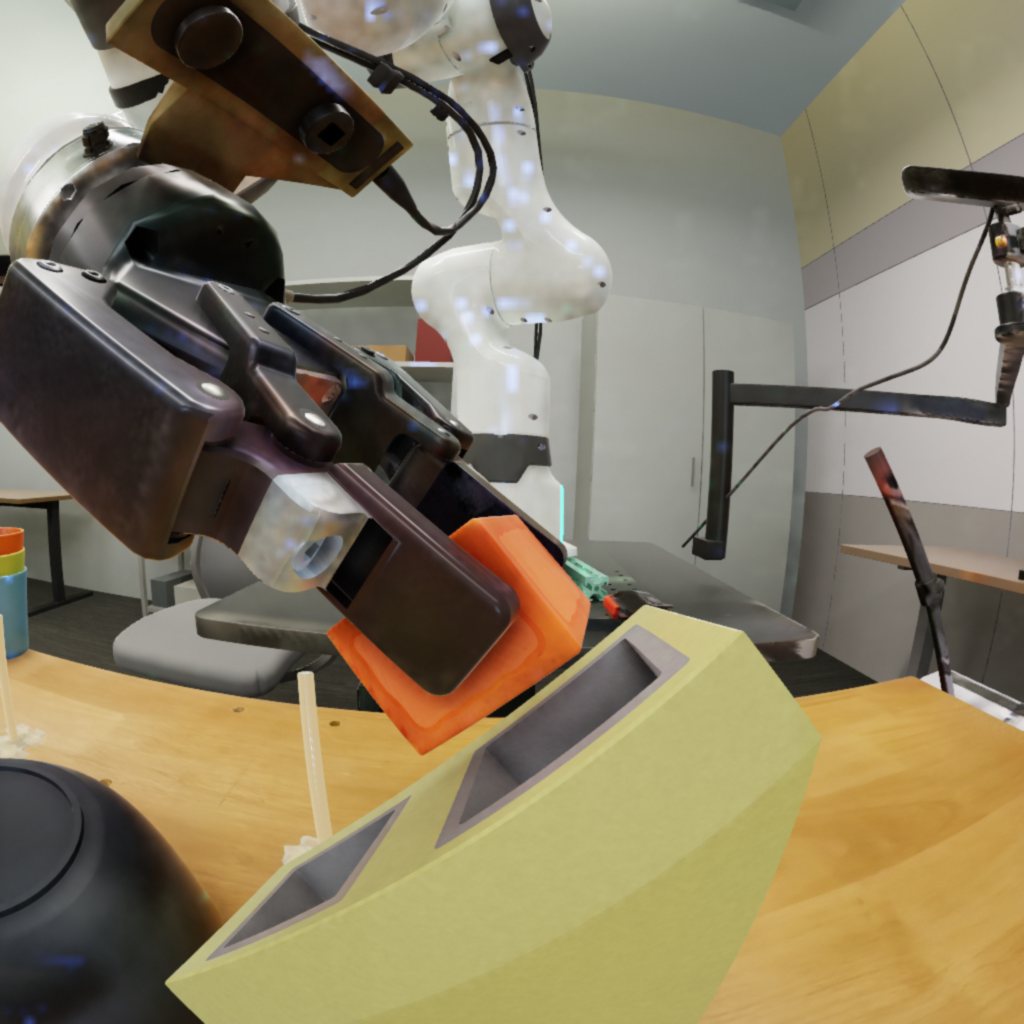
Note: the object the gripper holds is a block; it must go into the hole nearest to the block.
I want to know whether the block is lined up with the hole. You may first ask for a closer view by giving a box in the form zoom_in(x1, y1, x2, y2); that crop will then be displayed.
zoom_in(380, 580, 740, 940)
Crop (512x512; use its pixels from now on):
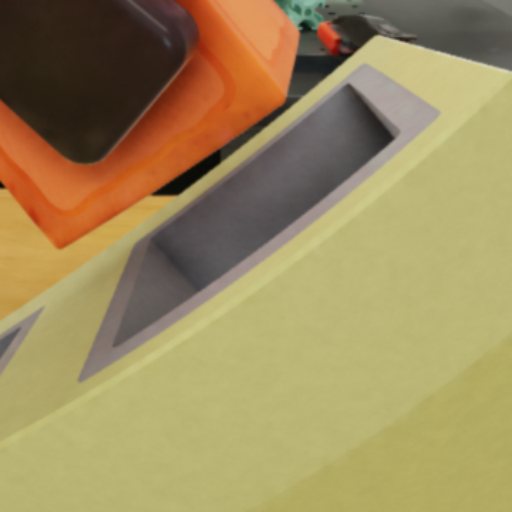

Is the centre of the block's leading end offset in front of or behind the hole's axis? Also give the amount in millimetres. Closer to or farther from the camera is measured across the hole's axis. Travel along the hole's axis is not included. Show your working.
Leading end at (193, 135), hole at (251, 198)
Gap along the axis ≈ 11.1 mm
Pushed straight in, it lands at (241, 191)
Its miss has a component of 11.4 px away from the viewer
Scale that way ≈ 1.59 px/mm
Offset = 11.4 / 1.59 = 7.2 mm
Answer: behind, 7.2 mm

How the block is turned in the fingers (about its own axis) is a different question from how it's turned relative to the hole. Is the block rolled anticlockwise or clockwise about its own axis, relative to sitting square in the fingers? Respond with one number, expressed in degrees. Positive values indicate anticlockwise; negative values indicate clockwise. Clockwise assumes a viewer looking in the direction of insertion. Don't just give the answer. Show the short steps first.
Across its leading end, its midline runs from (98, 199) to (298, 60)
Square in the fingers, that would run from (104, 191) to (296, 65)
So it's rolled about 8° anticlockwise
Answer: 8

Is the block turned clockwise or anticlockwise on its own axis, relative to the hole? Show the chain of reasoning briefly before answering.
Across its leading end, its midline runs from (98, 199) to (298, 60)
Matched to the hole, that would run from (92, 207) to (297, 55)
So it's rolled about 11° clockwise
Answer: clockwise

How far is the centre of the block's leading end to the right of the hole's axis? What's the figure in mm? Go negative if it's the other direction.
-0.4

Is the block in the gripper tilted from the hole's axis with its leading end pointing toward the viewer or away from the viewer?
away

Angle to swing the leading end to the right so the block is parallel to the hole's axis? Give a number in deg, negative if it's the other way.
1

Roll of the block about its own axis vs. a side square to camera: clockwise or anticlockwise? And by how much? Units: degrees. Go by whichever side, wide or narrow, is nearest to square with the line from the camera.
clockwise, 20 degrees

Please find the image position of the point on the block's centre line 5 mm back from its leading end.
(171, 108)

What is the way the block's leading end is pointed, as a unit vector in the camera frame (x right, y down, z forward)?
[0.62, 0.78, -0.10]

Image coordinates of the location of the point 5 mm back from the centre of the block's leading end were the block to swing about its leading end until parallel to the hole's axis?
(171, 109)

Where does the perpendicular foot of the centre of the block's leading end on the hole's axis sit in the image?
(199, 138)
